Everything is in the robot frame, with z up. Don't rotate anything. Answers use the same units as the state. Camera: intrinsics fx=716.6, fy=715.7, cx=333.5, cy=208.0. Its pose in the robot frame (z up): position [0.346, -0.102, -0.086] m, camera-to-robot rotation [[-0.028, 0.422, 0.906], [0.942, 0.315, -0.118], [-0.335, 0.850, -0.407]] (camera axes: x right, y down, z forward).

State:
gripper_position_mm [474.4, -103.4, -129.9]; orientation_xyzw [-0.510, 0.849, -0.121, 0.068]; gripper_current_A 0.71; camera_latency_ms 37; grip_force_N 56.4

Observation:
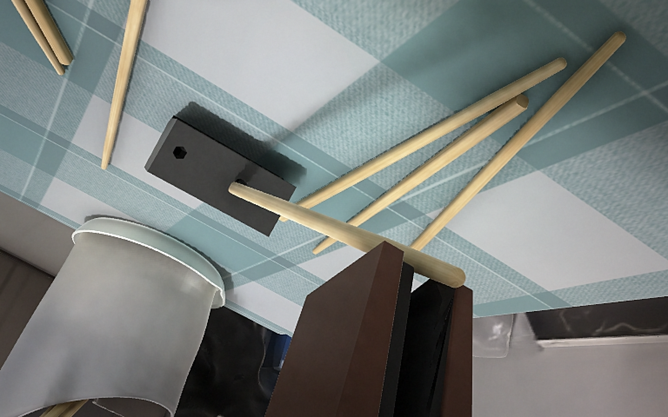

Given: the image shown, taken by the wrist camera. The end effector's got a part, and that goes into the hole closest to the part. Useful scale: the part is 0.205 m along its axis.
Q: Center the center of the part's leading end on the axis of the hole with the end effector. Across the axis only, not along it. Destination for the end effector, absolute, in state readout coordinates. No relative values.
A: [474.7, -101.1, -131.7]
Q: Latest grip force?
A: 56.4 N
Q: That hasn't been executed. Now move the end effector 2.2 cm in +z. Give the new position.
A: [474.4, -103.4, -107.9]
